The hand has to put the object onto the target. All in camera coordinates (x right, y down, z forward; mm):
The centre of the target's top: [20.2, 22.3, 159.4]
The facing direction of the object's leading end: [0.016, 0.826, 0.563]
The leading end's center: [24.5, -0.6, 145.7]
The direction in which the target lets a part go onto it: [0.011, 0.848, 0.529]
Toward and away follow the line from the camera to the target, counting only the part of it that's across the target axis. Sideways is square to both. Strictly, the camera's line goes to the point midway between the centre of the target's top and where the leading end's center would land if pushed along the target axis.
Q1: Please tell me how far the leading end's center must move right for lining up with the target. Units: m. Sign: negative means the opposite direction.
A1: -0.0044
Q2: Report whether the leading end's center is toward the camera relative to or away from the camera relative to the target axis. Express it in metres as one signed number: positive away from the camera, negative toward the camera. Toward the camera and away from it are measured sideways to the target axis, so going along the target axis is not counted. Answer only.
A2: +0.0011
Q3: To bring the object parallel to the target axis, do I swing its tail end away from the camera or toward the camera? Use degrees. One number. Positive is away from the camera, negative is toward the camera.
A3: +2
